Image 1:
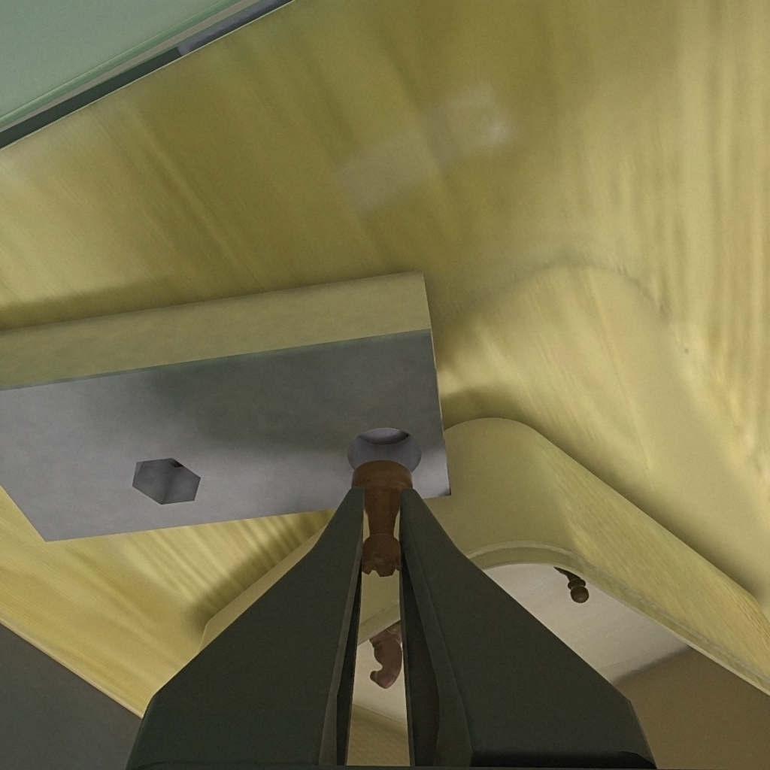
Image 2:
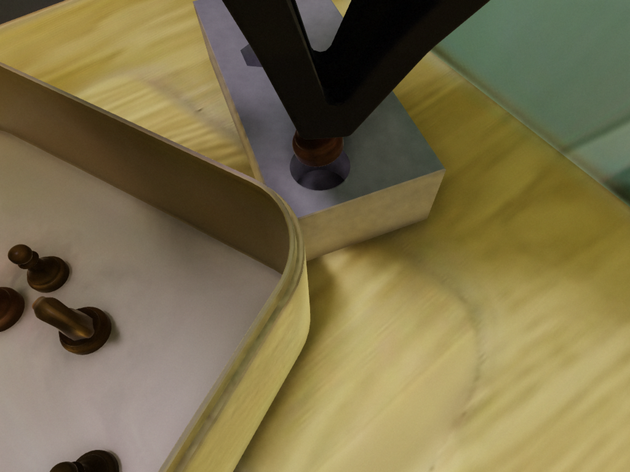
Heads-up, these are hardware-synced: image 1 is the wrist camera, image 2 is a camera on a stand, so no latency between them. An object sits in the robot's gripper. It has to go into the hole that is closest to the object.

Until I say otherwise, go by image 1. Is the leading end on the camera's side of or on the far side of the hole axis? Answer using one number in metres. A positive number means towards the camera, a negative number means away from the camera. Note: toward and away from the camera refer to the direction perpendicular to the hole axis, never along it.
+0.0001
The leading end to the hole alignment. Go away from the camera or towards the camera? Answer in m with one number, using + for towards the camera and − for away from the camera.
-0.0001
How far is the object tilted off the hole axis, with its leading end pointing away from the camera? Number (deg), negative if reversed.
-9
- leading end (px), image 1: (382, 477)
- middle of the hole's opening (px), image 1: (384, 455)
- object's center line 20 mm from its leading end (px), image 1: (381, 549)
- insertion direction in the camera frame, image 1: [-0.02, -0.60, 0.80]
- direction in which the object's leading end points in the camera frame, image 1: [0.00, -0.72, 0.69]
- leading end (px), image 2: (319, 147)
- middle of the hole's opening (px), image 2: (319, 165)
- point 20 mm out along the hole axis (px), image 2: (318, 120)
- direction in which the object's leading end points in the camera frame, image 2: [0.19, 0.46, 0.87]
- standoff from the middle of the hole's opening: 0.0080 m
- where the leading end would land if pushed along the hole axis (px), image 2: (319, 163)
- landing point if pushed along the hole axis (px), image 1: (381, 455)
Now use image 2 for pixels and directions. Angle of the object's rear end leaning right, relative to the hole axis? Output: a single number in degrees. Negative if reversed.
-9
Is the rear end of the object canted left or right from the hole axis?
left
